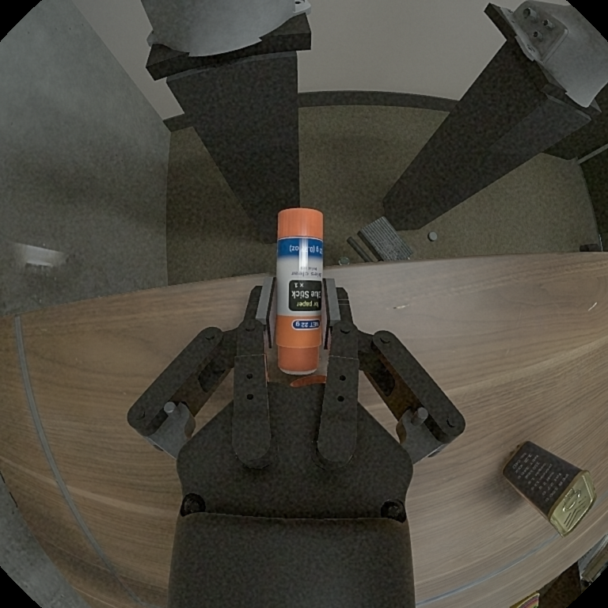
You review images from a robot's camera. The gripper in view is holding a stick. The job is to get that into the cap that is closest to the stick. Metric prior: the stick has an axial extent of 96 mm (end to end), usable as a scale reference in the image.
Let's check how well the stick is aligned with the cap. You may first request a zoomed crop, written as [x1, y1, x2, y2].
[220, 230, 430, 440]
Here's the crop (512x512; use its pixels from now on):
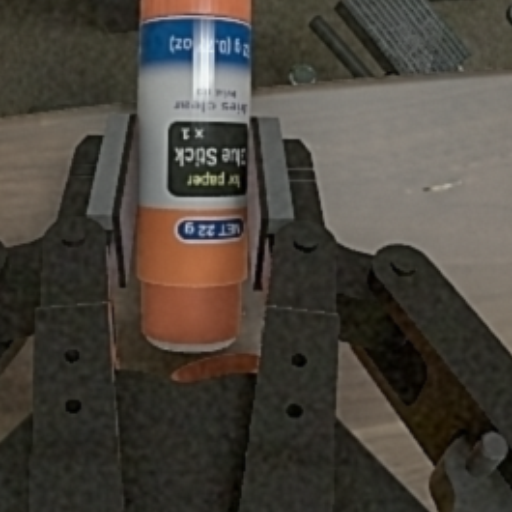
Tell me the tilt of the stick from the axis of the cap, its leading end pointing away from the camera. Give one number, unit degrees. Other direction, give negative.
4
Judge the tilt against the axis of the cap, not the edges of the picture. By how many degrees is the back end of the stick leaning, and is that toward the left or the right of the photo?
11°, toward the right.
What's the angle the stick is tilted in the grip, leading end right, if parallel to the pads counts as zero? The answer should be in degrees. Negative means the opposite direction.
0
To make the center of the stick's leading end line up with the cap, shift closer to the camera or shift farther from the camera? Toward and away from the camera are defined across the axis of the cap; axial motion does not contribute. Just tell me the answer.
farther
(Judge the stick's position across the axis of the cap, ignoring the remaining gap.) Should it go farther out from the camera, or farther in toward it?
Farther out from the camera, 16.7 mm.
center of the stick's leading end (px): (191, 339)
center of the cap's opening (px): (218, 367)
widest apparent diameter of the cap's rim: 89 px
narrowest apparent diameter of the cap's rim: 24 px
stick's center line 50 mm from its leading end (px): (193, 141)
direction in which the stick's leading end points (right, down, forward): [-0.01, 1.00, 0.05]
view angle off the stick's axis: 73°
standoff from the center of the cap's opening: 13.5 mm
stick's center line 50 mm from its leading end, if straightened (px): (153, 145)
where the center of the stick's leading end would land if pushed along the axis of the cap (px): (200, 389)
